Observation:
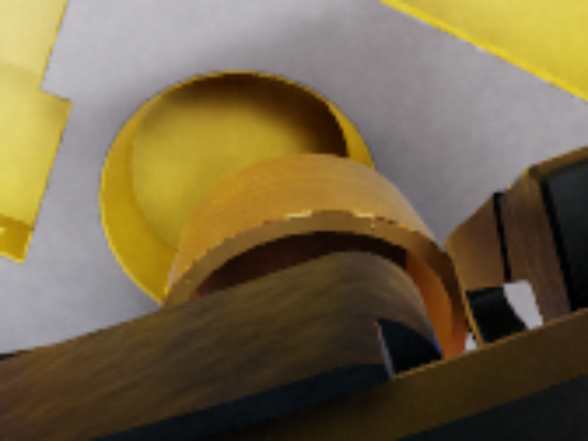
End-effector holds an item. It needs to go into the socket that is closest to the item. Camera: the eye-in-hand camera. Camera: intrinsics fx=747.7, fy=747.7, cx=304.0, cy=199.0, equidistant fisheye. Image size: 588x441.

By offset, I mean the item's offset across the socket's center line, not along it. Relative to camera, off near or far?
Far
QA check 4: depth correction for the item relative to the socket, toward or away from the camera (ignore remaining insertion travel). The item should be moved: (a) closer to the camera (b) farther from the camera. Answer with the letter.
a
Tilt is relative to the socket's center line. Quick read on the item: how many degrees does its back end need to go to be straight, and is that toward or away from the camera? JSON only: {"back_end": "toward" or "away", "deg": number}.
{"back_end": "toward", "deg": 9}
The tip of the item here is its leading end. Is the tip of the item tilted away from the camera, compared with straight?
No
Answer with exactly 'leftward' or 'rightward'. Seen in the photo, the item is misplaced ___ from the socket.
rightward
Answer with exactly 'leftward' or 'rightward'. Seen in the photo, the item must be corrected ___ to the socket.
leftward
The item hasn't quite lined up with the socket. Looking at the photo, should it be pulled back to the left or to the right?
It should be pulled back to the left.
